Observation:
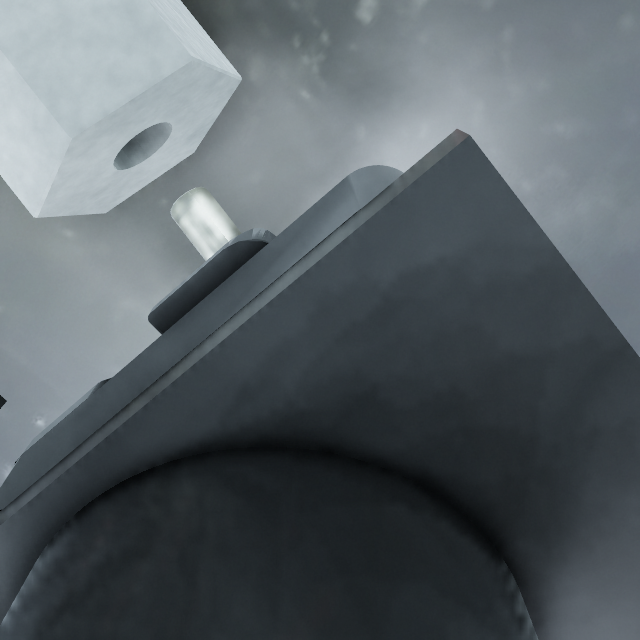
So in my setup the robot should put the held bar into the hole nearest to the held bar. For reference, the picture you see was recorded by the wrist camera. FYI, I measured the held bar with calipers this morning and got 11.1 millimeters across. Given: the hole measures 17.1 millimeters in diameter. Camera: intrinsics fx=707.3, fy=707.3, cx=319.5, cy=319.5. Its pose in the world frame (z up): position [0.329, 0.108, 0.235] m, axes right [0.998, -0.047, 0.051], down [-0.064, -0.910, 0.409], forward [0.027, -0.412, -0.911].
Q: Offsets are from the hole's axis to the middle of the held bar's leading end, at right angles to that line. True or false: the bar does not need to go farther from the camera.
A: True
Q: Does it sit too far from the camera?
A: Yes.
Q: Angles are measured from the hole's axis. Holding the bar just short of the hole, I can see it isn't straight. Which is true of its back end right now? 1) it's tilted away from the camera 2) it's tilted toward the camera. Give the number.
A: 2
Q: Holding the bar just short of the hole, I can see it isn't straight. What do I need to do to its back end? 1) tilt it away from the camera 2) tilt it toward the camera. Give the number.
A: 1
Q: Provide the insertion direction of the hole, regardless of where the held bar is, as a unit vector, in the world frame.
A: [-0.57, 0.74, -0.36]
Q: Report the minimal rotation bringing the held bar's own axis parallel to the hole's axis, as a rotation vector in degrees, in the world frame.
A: [3, 2, -1]
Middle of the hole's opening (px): (143, 146)
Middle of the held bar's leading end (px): (186, 199)
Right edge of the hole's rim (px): (171, 124)
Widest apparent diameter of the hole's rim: 72 px
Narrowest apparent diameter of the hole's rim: 25 px
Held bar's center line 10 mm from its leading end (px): (210, 230)
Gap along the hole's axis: 15.0 mm
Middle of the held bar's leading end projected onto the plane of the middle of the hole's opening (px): (148, 151)
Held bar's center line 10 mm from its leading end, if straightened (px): (211, 230)
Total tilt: 4.0°
